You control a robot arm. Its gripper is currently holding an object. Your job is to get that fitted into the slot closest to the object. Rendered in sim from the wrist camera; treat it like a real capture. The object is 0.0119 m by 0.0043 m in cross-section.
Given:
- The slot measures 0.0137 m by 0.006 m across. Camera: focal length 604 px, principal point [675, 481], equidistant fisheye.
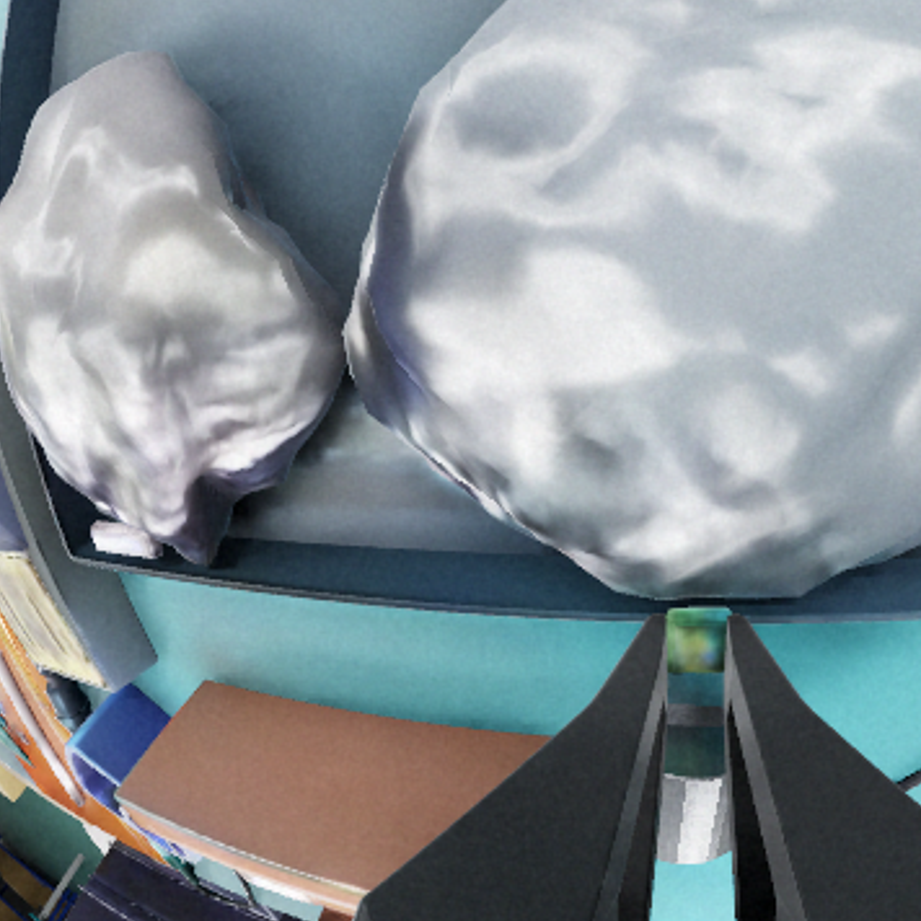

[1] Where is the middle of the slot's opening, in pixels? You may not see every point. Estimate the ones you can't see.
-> [693, 715]
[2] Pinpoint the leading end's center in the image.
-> [695, 669]
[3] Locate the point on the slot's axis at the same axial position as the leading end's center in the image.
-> [698, 666]
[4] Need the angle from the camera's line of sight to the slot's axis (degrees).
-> 44.4°
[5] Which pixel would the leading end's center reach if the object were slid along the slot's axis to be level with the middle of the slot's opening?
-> [690, 718]
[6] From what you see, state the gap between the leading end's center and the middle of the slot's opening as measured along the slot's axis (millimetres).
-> 13.4 mm
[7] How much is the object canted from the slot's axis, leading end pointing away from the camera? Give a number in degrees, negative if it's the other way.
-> 0.4
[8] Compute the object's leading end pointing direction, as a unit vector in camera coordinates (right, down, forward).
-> [-0.04, 0.91, 0.41]
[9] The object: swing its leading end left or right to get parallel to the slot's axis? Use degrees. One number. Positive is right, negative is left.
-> -1.2
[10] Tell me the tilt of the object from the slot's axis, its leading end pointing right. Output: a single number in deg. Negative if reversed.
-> 1.2
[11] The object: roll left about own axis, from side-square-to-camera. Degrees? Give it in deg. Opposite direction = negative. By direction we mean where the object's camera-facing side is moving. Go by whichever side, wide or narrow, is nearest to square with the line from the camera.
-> -8.1
